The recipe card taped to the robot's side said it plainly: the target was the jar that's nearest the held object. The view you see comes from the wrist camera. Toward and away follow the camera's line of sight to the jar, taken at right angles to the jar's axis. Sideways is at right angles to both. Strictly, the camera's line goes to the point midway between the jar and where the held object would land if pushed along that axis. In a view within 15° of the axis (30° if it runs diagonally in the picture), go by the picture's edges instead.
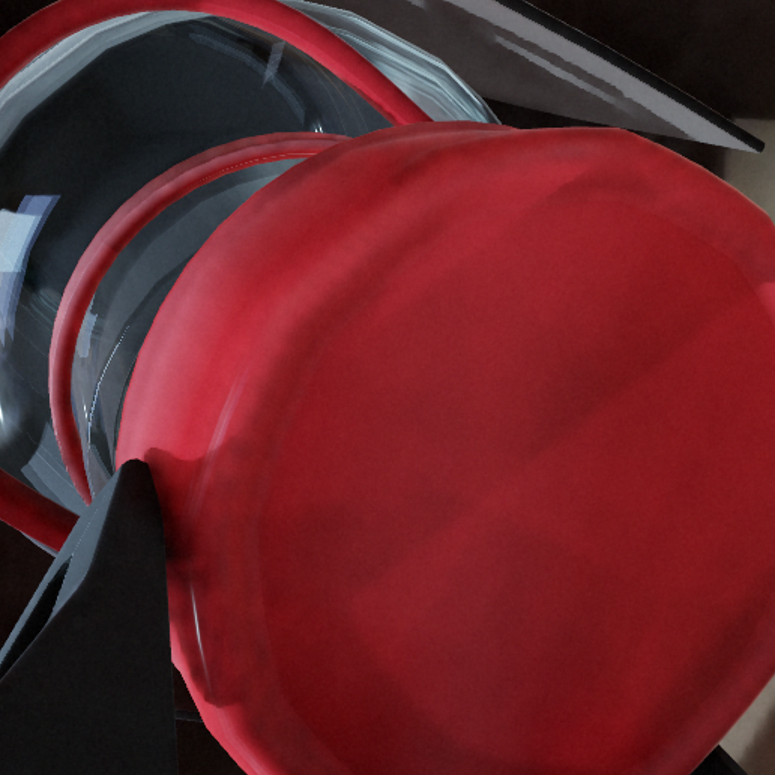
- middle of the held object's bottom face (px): x=451, y=454
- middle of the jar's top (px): x=354, y=445
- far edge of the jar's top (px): x=477, y=594
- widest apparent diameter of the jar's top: 512 px
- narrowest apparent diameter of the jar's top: 436 px
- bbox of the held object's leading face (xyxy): [114, 121, 703, 756]
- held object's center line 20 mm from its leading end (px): x=511, y=489
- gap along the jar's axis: 28.2 mm
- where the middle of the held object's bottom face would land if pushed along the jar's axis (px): x=396, y=393
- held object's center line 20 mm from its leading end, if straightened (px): x=501, y=510
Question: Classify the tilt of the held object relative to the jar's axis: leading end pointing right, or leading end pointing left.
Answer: left
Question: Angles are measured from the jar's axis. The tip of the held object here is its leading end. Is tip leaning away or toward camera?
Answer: away
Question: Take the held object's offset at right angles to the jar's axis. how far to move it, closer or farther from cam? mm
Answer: farther, 3.1 mm
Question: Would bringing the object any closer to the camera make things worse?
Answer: Yes
